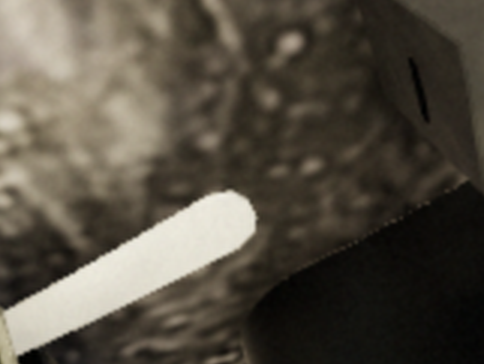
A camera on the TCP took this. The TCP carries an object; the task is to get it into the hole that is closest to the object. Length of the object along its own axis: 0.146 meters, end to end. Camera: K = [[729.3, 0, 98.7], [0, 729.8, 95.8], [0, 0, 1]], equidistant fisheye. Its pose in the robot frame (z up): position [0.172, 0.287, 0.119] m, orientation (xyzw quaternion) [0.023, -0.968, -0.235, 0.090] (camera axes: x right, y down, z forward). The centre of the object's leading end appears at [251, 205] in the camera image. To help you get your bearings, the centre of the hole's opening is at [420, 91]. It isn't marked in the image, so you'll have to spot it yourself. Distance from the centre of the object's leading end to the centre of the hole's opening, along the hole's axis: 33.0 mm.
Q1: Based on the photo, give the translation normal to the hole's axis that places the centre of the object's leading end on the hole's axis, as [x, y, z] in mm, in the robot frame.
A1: [1.4, -2.3, -1.8]
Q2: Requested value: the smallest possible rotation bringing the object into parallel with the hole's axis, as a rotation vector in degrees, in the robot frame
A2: [1, -1, -6]
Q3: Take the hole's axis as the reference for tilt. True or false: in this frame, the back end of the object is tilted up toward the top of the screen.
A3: False
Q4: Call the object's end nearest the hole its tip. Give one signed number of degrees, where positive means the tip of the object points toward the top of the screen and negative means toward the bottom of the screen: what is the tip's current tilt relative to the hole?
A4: 3
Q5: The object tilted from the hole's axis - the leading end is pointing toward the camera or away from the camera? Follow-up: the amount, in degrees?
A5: Toward, 5 degrees
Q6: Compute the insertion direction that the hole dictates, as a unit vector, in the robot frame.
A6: [-0.86, -0.52, 0.00]
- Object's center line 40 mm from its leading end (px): [40, 324]
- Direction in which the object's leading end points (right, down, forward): [0.84, -0.52, -0.14]
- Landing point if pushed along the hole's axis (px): [428, 109]
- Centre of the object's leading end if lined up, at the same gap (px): [242, 187]
